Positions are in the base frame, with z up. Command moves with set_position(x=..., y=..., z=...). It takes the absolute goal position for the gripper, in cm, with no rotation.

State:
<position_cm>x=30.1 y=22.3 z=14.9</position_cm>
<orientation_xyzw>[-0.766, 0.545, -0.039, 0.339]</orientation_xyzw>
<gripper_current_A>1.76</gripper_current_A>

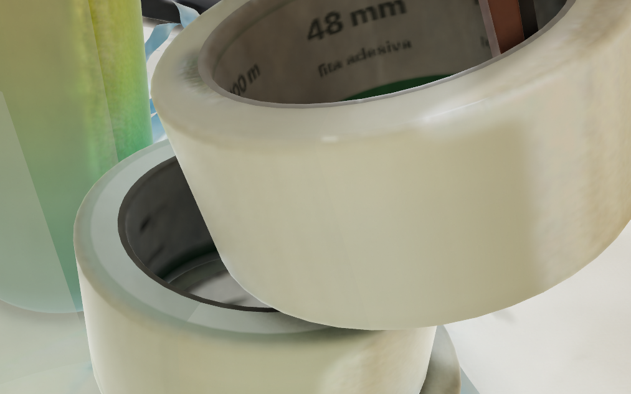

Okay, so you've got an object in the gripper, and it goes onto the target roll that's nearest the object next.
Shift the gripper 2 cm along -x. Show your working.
Now at x=30.1 y=22.3 z=14.9
Move by x=-2.0 y=0.0 z=0.0
x: 30.1 - 2.0 = 28.1
y: 22.3 + 0.0 = 22.3
z: 14.9 + 0.0 = 14.9
So: set_position(x=28.1, y=22.3, z=14.9)
